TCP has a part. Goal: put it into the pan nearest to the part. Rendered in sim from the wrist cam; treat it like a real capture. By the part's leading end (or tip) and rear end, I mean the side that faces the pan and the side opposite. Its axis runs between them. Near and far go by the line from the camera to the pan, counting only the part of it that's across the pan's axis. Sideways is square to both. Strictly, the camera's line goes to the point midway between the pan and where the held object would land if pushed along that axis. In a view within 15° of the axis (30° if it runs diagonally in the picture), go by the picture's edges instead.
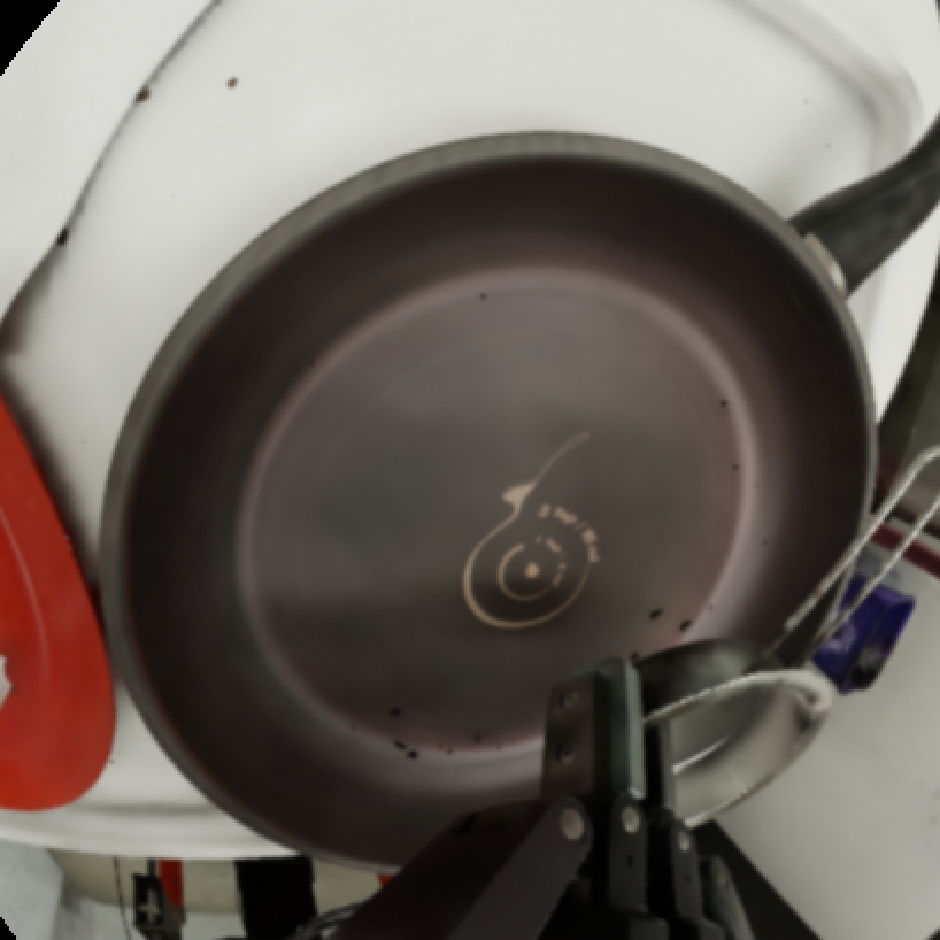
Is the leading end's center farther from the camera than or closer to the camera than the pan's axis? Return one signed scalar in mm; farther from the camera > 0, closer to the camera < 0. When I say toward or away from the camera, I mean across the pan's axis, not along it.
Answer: 22.5
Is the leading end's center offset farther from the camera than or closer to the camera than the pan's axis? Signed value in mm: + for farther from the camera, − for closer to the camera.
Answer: 22.5
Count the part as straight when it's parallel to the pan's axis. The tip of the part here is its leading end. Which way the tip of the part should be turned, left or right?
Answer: It should be turned to the left.
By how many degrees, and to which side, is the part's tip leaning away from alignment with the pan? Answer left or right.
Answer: 12 degrees, right
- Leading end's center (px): (665, 719)
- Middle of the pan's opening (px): (594, 645)
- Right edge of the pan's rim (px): (868, 411)
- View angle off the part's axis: 61 degrees
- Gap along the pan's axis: 27.7 mm
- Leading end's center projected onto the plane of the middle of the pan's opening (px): (624, 670)
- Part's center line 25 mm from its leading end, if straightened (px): (708, 769)
